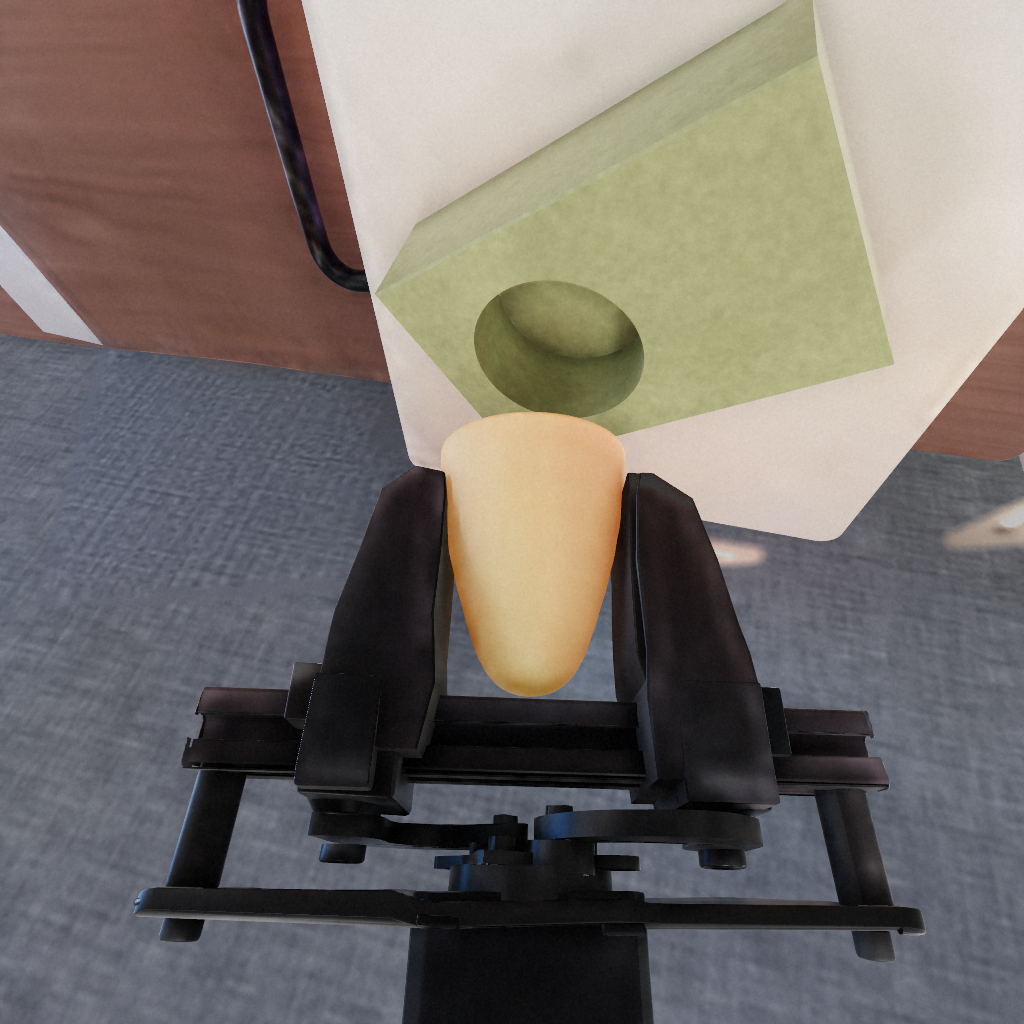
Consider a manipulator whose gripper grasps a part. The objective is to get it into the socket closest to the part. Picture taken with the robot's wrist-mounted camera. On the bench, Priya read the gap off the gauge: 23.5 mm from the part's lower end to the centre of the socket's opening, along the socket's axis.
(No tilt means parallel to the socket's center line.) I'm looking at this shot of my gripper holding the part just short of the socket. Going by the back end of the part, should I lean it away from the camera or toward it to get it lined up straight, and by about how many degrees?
Toward the camera, 12°

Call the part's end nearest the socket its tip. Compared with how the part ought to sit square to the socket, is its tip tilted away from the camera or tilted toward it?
Toward it

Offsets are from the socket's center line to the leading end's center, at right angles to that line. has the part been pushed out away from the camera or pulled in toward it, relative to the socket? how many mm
pushed out away from the camera, 4.1 mm

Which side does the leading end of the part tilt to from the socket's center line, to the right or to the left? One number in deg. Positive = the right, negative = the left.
-14

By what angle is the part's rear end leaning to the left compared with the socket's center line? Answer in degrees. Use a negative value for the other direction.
-14
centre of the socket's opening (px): (556, 356)
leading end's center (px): (532, 455)
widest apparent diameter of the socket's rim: 173 px
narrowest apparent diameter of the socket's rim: 133 px
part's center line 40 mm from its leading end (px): (529, 669)
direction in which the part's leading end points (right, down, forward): [0.02, -0.93, 0.36]
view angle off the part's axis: 64°
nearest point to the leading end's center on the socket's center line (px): (532, 440)
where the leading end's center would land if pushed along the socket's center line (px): (556, 371)
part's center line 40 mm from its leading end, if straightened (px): (477, 648)
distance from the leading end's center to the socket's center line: 4.2 mm
